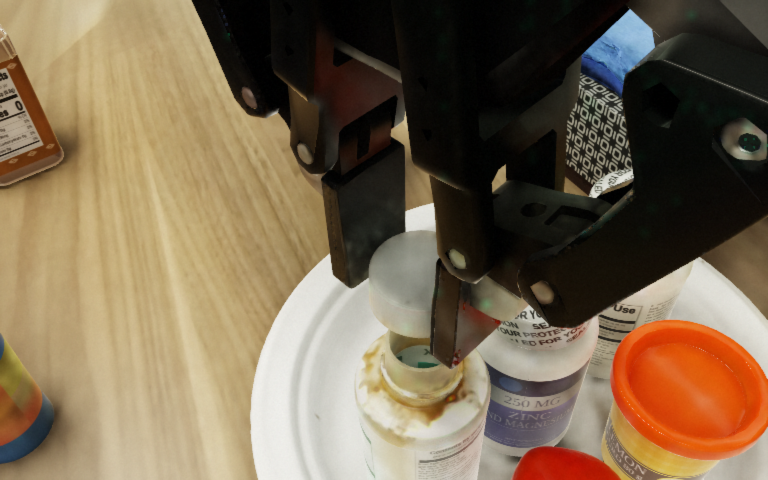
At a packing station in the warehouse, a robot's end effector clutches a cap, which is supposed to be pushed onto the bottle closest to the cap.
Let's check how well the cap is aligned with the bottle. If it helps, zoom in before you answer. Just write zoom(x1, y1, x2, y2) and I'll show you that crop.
zoom(310, 220, 530, 440)
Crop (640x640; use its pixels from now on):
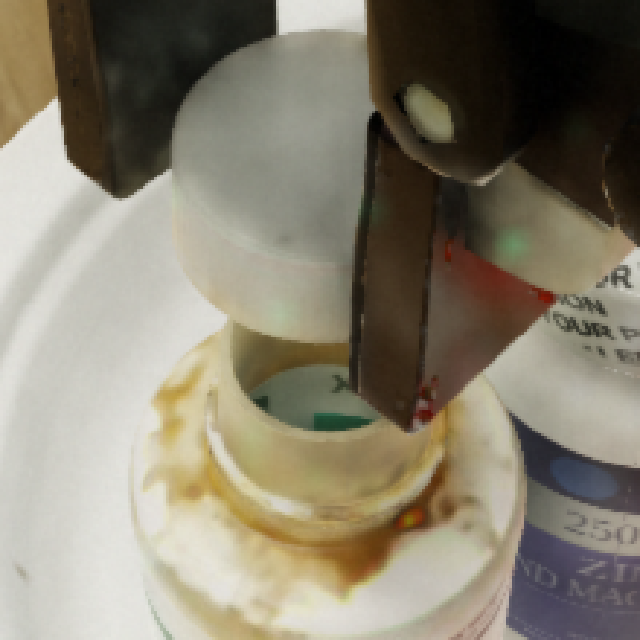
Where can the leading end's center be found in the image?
(322, 220)
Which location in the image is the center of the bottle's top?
(326, 348)
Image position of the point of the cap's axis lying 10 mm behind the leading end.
(324, 147)
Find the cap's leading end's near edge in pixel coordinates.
(320, 347)
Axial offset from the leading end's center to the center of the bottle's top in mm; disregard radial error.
24.6 mm
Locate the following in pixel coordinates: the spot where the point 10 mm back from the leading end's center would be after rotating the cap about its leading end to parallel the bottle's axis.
(323, 146)
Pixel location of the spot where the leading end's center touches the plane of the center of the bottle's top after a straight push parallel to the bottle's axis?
(320, 380)
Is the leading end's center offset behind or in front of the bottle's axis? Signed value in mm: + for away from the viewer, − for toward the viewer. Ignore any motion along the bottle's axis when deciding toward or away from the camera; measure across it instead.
-3.7
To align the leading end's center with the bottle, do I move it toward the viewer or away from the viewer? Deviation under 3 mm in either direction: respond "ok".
away
